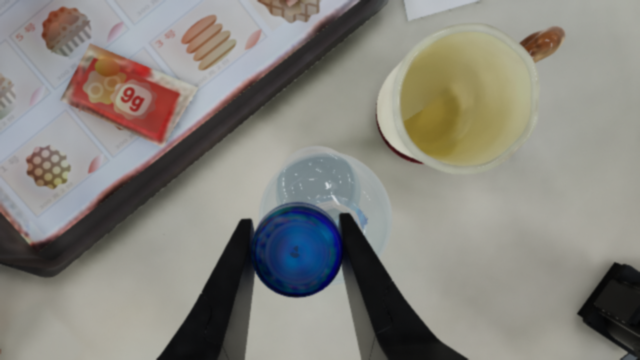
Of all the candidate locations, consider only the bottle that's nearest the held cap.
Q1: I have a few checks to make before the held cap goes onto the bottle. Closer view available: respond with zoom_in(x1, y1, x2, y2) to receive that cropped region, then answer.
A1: zoom_in(190, 120, 430, 360)
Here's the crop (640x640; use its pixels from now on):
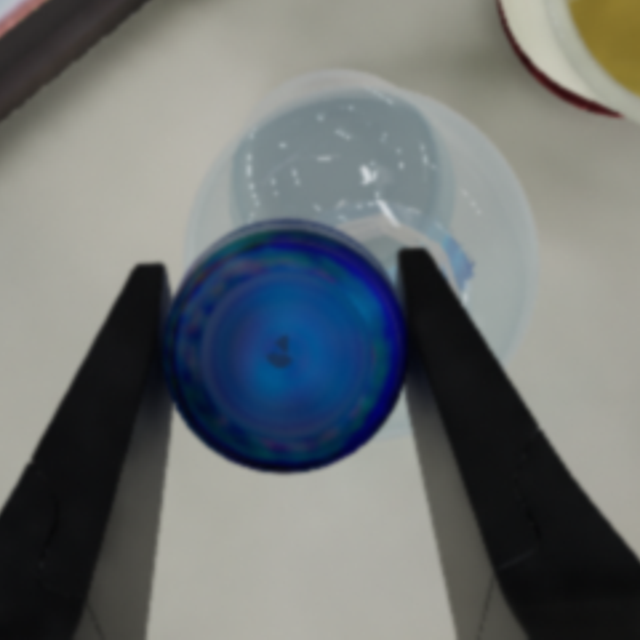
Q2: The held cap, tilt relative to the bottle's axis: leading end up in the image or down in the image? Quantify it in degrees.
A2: Down, 4°
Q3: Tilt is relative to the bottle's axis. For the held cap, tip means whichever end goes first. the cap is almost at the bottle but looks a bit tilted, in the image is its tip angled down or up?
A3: its tip is angled down.
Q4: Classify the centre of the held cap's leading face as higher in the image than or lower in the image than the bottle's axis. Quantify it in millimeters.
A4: Higher, 0.6 mm
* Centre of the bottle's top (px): (376, 314)
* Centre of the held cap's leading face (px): (286, 331)
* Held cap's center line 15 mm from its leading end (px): (286, 354)
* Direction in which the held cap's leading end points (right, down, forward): [-0.05, -0.04, 1.00]
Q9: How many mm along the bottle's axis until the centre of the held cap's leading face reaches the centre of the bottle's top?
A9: Can't tell exactly when looking along the axis: roughly 9 to 27 mm. A look from the side would settle it.
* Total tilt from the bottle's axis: 4°
